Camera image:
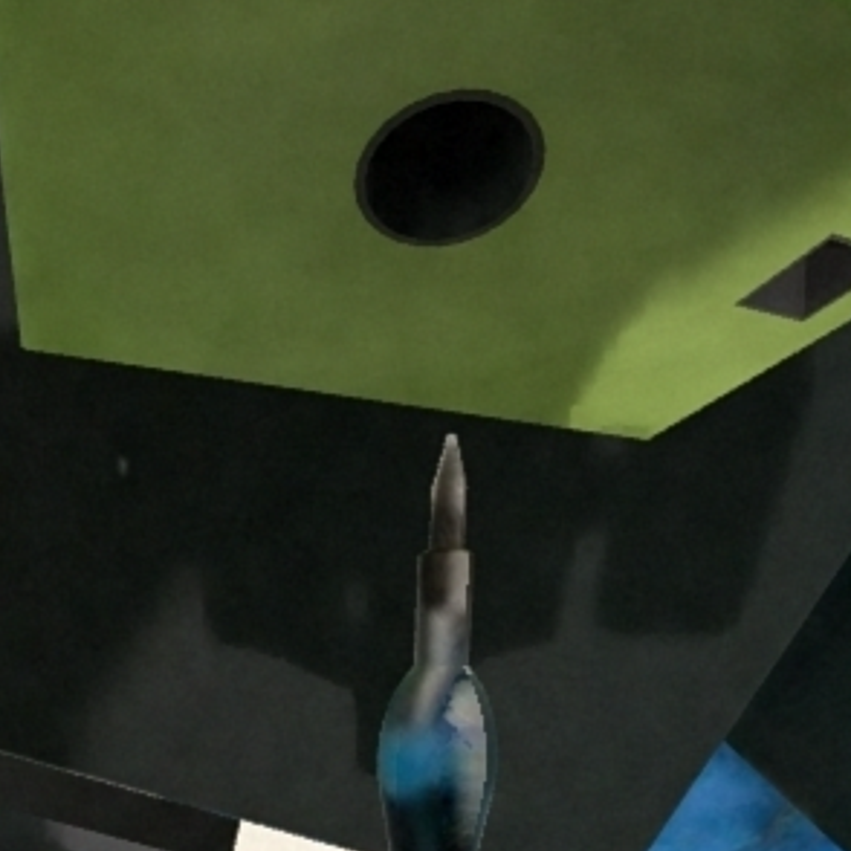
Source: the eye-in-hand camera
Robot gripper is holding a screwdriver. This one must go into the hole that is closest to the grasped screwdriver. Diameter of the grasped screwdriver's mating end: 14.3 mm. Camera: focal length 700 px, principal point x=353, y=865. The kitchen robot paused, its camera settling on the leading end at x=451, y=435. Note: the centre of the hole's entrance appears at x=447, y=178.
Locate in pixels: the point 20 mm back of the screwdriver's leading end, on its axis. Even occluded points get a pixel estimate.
x=441, y=636
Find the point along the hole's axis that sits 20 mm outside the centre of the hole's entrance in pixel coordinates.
x=454, y=391
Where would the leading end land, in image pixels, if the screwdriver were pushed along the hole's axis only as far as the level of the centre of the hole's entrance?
x=442, y=162
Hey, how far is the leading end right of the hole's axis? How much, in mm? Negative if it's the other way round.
0
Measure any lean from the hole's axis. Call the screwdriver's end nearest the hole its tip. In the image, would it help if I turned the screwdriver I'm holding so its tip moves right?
No
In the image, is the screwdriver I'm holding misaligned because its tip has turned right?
Yes
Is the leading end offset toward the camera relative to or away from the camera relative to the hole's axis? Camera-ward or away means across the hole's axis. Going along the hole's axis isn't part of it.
toward
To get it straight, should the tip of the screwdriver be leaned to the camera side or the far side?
Lean it 10° to the far side.
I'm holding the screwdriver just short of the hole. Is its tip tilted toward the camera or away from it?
Toward the camera.
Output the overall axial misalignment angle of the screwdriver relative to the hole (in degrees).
12
